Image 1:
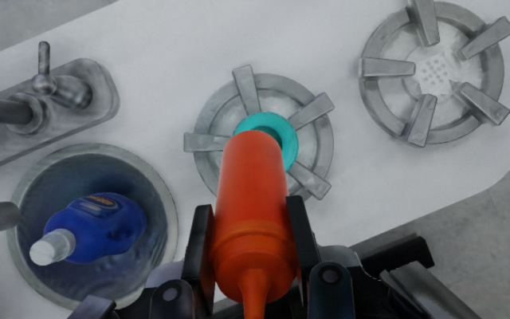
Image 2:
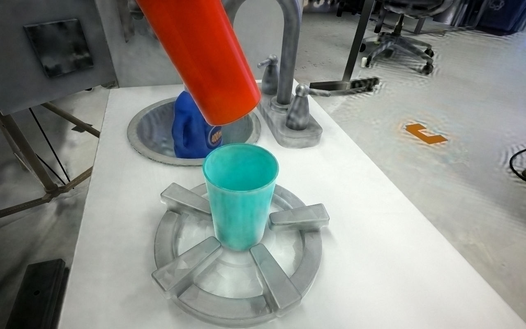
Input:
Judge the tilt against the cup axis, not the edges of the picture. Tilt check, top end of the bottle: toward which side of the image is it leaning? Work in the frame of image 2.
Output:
Left
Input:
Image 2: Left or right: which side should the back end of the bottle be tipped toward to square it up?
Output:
Right
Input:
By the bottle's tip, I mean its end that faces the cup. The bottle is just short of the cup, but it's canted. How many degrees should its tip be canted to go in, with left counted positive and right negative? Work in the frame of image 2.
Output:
+27.1°
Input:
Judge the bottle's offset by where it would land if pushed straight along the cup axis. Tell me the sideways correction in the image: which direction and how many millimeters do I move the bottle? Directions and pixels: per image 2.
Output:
Right, 5.1 mm
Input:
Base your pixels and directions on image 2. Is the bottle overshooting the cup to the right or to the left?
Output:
left
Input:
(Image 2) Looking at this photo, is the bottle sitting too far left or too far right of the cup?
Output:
It's sitting too far left.
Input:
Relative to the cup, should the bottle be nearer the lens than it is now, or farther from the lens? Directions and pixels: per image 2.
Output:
Nearer
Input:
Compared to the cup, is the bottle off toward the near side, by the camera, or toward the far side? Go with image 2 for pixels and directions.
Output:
Toward the far side, 9.7 mm.
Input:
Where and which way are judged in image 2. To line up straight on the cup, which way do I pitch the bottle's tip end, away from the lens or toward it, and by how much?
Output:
Away from the lens, 3.3°
